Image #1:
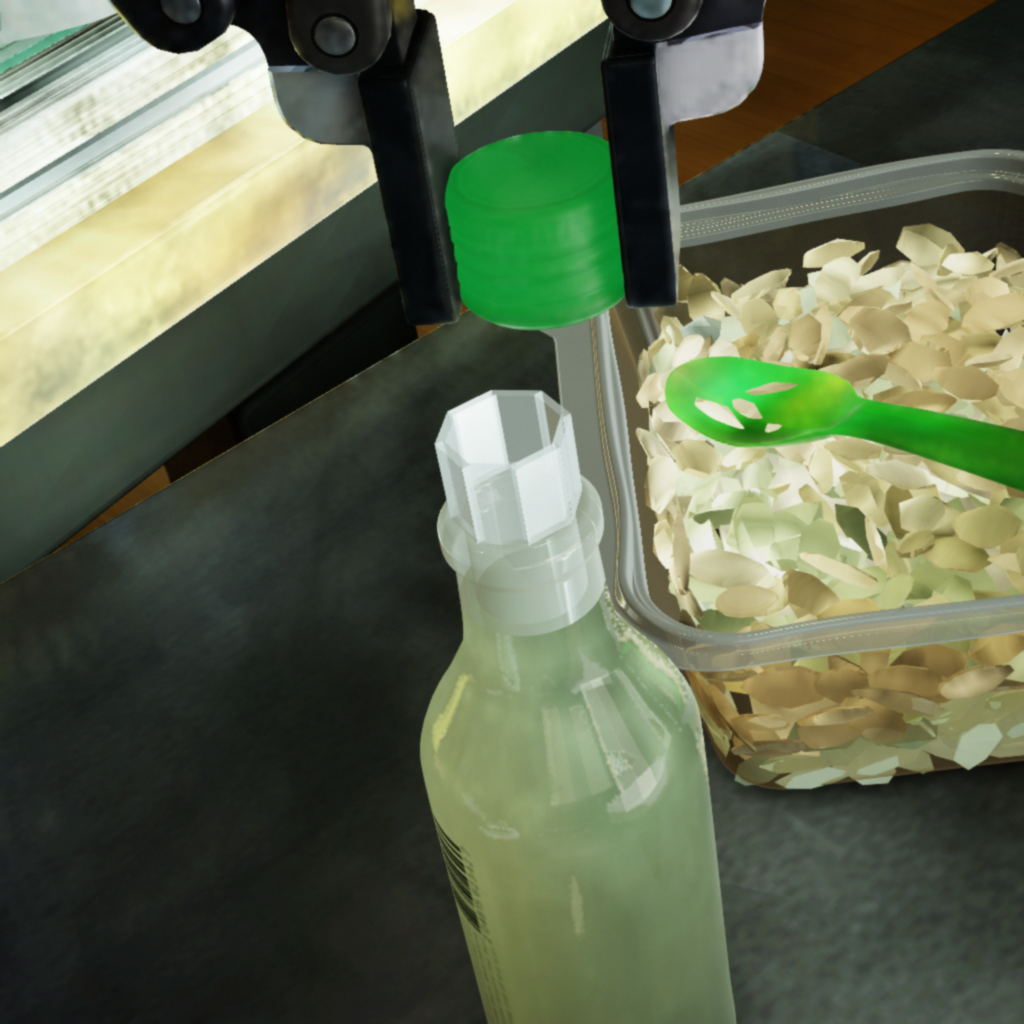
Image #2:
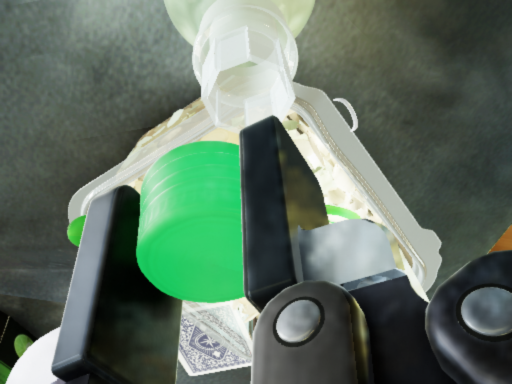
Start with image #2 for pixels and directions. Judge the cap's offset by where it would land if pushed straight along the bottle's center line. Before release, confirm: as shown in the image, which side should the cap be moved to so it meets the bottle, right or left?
Right
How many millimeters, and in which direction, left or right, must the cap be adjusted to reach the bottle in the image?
8.1 mm, right
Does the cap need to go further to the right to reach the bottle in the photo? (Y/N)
Y
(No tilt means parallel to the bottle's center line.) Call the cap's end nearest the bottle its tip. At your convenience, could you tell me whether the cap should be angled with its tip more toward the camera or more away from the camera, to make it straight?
Away
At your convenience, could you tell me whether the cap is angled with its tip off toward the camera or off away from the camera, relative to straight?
Toward
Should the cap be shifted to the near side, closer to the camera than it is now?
Yes
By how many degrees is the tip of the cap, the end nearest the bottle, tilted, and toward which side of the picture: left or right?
2° to the left
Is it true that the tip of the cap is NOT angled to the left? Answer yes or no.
no
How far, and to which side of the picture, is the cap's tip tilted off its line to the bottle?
2° to the left
